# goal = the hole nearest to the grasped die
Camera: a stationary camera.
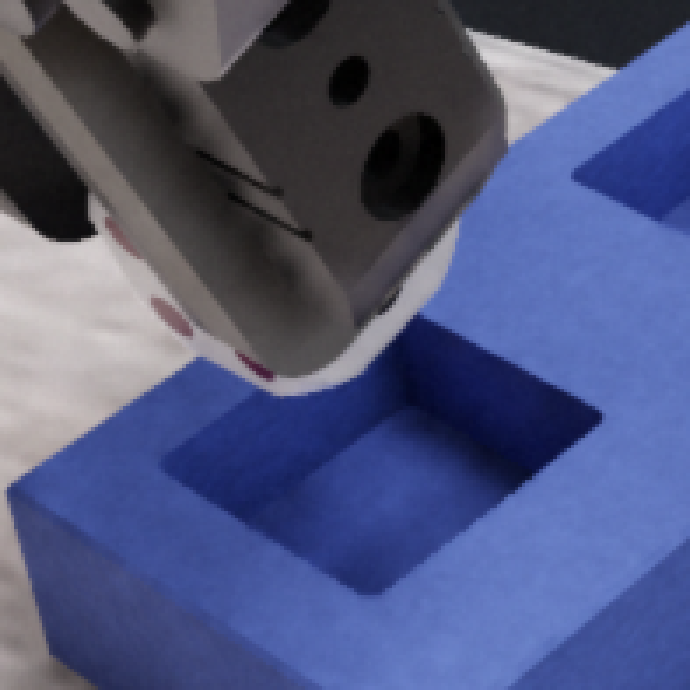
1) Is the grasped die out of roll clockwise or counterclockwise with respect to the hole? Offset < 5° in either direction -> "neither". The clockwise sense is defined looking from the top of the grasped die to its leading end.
neither
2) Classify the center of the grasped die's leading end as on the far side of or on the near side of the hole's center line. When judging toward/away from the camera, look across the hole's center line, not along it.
Far side
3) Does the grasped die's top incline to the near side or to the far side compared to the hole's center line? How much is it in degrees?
Near side, 8.7°
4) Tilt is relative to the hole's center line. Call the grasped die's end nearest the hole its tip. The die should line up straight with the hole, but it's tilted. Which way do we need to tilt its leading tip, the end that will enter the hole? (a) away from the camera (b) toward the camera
b
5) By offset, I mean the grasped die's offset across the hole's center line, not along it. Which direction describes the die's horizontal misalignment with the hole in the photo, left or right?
Left
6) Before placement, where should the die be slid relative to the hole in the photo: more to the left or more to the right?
It should be slid more to the right.
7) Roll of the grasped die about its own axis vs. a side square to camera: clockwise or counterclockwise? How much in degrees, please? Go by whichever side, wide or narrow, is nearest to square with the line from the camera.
Counterclockwise, 26.2°
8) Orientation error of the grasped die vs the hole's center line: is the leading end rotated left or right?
Right
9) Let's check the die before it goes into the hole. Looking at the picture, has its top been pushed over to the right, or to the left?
Left
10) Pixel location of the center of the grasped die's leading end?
[318, 291]
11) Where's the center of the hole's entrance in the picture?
[381, 440]
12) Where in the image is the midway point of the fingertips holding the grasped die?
[209, 112]
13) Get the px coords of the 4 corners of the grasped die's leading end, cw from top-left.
[315, 168], [483, 247], [321, 424], [153, 335]
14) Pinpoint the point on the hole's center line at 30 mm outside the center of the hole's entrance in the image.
[310, 68]
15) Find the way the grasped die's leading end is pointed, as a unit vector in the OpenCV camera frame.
[0.24, 0.71, 0.66]
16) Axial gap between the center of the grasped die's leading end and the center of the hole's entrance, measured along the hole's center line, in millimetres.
11 mm
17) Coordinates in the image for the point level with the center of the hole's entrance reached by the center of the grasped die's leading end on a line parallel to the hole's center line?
[344, 422]
